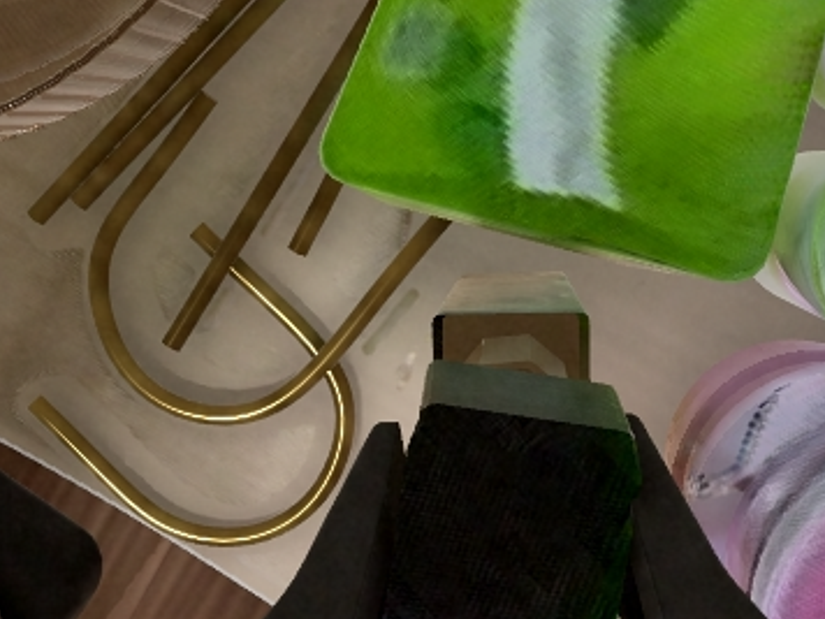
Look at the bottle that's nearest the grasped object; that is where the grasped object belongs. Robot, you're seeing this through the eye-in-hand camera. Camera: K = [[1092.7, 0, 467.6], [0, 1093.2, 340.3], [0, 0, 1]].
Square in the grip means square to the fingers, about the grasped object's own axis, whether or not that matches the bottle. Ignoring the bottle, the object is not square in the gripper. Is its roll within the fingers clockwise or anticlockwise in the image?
Clockwise
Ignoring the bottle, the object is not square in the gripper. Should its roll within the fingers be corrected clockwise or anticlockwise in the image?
Anticlockwise
